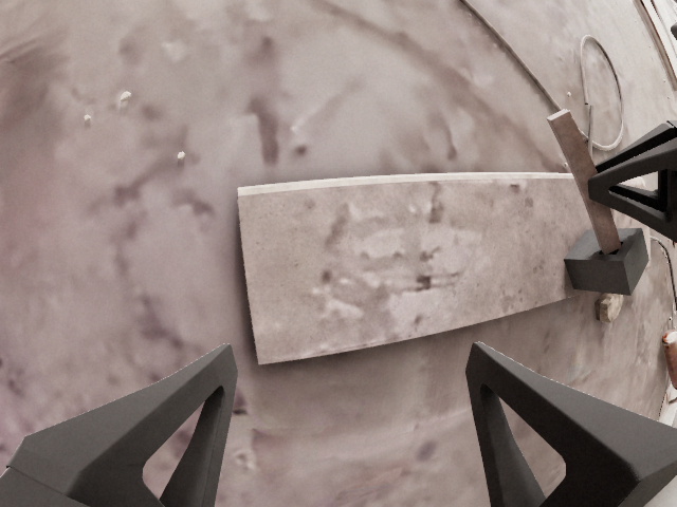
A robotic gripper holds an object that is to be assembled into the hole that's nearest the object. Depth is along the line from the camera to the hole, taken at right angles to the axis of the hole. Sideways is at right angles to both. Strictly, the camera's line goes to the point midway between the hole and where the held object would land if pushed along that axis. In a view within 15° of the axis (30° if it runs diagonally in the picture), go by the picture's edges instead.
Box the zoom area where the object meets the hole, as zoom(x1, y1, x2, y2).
zoom(550, 190, 660, 300)
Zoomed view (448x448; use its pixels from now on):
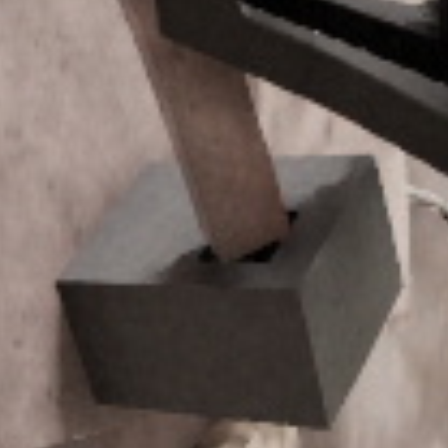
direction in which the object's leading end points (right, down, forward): [0.55, 0.81, 0.19]

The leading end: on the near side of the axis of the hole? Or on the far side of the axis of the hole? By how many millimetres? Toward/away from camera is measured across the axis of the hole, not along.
2.1 mm to the near side
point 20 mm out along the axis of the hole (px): [221, 142]
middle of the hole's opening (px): [248, 235]
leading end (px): [245, 232]
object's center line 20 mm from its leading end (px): [217, 140]
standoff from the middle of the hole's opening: 1.9 mm
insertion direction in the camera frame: [0.54, 0.83, 0.18]
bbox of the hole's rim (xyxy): [195, 209, 301, 262]
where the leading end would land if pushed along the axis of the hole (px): [248, 241]
